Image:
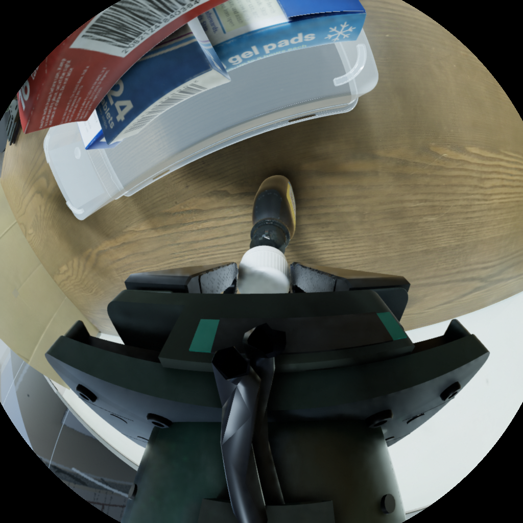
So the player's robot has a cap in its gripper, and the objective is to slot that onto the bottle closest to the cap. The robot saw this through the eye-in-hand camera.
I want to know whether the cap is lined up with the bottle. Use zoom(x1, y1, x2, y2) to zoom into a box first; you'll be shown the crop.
zoom(200, 210, 300, 310)
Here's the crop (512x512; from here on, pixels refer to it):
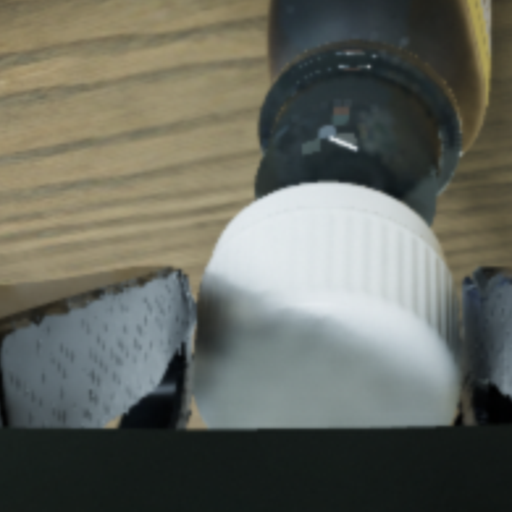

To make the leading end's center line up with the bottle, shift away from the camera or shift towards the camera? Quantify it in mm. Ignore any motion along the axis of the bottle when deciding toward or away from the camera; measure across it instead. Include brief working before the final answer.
Leading end at [328, 277], bottle at [344, 199]
Gap along the axis ≈ 13.4 mm
Pushed straight on, it lands at [343, 214]
Its miss has a component of 14.8 px away from the camera
Scale that way ≈ 6.1 px/mm
Offset = 14.8 / 6.1 = 2.4 mm
=> 2.4 mm towards

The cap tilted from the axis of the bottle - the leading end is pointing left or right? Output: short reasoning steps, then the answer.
Leading end at [328, 277]
20 mm back along its center line: [325, 394]
If it were straight, that would be at [301, 392]
The difference has a component of 23.8 px right
At about 9.24 px/mm, that's 23.8 / 9.24 = 2.6 mm
Its rear end leans asin(2.6 / 20) = 7° that way, so its leading end points left
=> Left

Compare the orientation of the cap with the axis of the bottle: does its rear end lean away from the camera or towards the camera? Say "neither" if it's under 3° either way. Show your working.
If it were straight, the cap would be seen about 40° from end-on
It's seen about 39° from end-on
Its rear end leans 40 - 39 = 1° towards the camera, so its leading end points away from the camera
=> neither
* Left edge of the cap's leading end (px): [211, 259]
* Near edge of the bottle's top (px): [362, 122]
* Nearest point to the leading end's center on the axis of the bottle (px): [329, 262]
